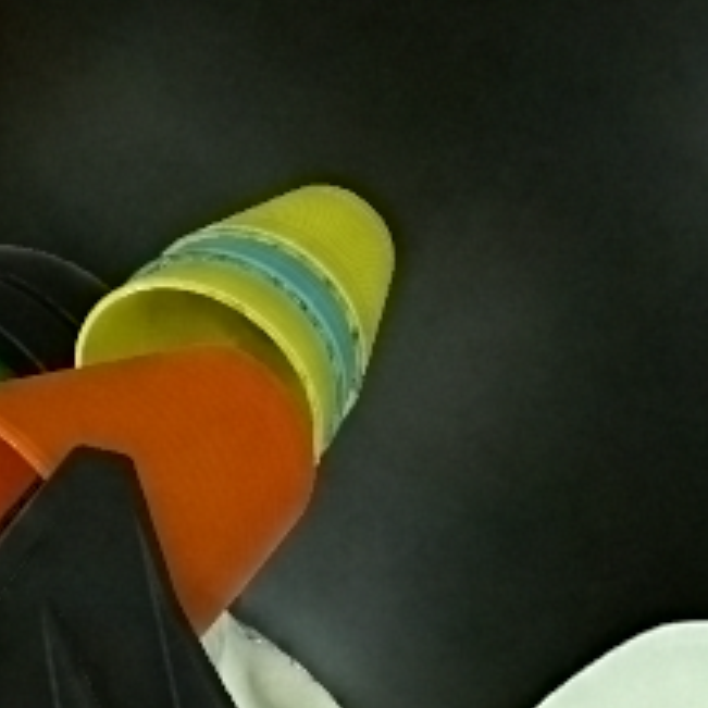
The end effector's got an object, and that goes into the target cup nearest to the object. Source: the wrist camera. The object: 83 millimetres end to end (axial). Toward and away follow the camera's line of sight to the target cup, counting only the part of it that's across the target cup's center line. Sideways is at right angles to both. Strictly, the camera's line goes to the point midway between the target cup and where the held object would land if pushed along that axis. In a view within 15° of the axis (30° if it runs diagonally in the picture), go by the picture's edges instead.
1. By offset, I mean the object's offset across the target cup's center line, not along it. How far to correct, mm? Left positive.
13.9 mm

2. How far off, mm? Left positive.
-13.9 mm

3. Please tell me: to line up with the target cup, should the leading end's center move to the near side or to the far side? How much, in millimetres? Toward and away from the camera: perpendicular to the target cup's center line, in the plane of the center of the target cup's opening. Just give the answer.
far side, 9.6 mm

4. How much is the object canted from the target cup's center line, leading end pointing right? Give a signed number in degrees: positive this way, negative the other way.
14

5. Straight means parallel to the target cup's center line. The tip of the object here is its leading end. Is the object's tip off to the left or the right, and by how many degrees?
The right, 14°

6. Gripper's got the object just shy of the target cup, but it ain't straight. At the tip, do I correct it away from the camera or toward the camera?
Toward

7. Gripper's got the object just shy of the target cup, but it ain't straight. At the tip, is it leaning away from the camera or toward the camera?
Away
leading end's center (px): (227, 443)
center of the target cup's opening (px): (190, 407)
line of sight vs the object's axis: 42 deg
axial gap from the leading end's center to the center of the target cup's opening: 11.5 mm
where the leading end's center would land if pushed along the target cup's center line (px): (245, 420)
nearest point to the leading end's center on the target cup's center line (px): (170, 428)
